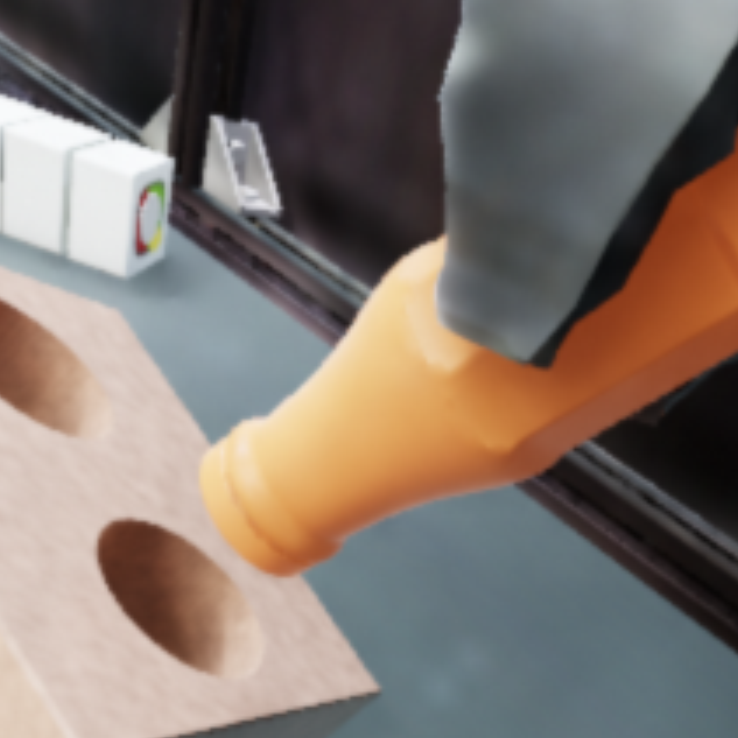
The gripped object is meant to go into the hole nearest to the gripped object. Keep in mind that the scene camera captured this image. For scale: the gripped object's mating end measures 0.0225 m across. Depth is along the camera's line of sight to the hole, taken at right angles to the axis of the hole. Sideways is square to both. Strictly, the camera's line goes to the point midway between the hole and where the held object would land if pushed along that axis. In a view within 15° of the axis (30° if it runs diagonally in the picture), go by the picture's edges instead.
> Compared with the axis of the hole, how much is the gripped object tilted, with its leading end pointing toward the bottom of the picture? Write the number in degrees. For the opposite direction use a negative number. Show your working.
Leading end at (254, 513)
50 mm back along its center line: (567, 308)
If it were straight, that would be at (535, 245)
The difference has a component of 66.3 px toward the bottom of the picture
At about 8.9 px/mm, that's 66.3 / 8.9 = 7.4 mm
Its back end leans asin(7.4 / 50) = 9° that way, so its leading end points toward the top of the picture
Answer: -9

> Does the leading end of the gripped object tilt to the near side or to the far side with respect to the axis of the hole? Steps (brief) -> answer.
If it were straight, the gripped object would be seen about 67° from end-on
It's seen about 57° from end-on
Its back end leans 67 - 57 = 10° to the near side, so its leading end points to the far side
Answer: far side

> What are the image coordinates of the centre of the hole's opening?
(185, 597)

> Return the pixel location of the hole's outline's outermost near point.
(146, 635)

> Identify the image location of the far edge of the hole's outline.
(218, 565)

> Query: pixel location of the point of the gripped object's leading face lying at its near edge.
(221, 541)

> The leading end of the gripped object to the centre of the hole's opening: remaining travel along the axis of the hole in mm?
16.9 mm

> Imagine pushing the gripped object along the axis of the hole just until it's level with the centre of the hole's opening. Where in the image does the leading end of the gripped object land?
(174, 590)

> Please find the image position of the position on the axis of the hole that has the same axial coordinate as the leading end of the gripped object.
(265, 521)

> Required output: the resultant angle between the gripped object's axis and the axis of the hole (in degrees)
13°
